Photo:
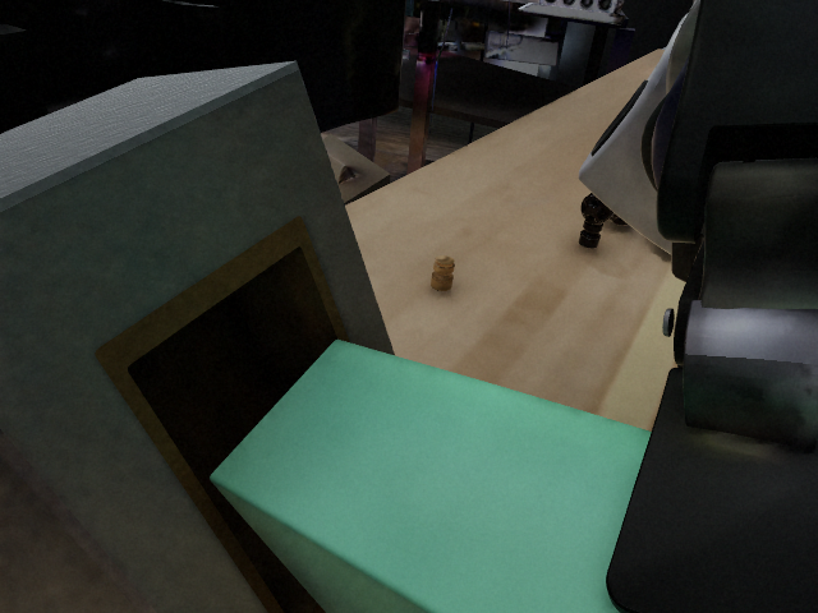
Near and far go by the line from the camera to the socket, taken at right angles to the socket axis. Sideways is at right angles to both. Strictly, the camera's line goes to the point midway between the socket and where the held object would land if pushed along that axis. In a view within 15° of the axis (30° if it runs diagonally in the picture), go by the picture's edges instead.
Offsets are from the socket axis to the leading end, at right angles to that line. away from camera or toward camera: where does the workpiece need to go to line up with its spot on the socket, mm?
toward camera, 18 mm
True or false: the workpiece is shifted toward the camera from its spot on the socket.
False
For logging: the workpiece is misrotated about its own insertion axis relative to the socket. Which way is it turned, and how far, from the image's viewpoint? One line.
counterclockwise 6 degrees
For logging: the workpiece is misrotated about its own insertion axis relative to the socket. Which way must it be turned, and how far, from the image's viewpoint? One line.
clockwise 6 degrees
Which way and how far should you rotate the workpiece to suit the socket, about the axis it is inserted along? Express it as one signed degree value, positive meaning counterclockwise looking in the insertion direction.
-6°
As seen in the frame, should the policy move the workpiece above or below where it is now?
Above
